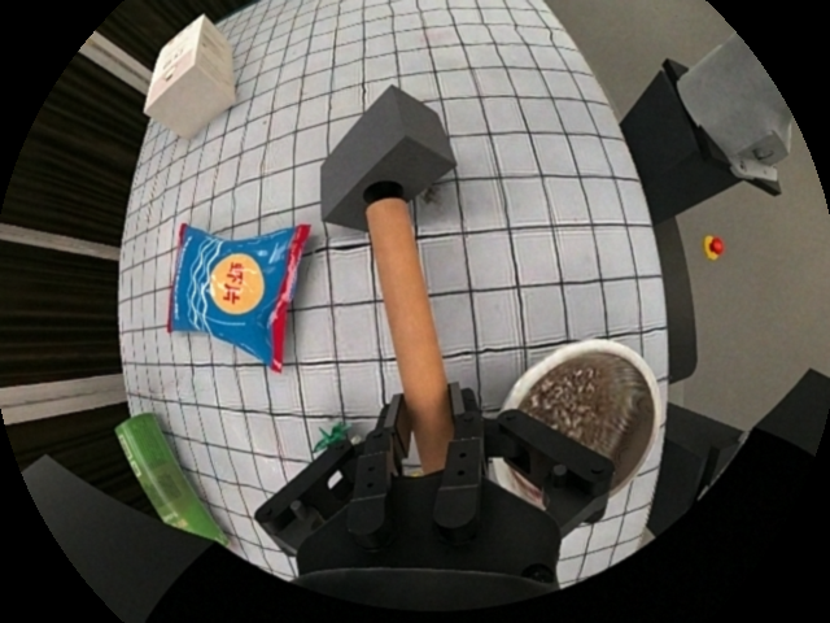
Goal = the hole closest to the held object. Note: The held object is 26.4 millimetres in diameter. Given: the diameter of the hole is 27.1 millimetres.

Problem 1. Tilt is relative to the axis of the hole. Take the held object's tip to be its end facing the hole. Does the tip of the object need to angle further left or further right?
Further right

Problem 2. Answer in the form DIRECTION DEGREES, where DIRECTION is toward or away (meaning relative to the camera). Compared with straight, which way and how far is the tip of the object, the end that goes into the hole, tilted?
toward 9

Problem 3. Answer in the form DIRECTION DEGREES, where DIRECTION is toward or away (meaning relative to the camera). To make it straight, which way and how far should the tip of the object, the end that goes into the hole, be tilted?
away 9

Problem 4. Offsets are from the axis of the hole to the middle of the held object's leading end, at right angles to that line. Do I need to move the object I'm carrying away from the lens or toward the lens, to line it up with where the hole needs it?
I need to move it toward the lens.

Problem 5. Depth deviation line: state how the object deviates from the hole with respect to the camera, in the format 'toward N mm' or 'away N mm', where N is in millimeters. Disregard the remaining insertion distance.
away 2.2 mm
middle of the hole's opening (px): [383, 194]
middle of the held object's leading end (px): [386, 207]
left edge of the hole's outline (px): [362, 197]
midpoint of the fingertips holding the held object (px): [429, 407]
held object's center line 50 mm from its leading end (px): [402, 282]
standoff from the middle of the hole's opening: 9.9 mm
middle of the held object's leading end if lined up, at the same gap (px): [385, 206]
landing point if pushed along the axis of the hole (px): [384, 196]
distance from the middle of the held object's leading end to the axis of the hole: 2.2 mm
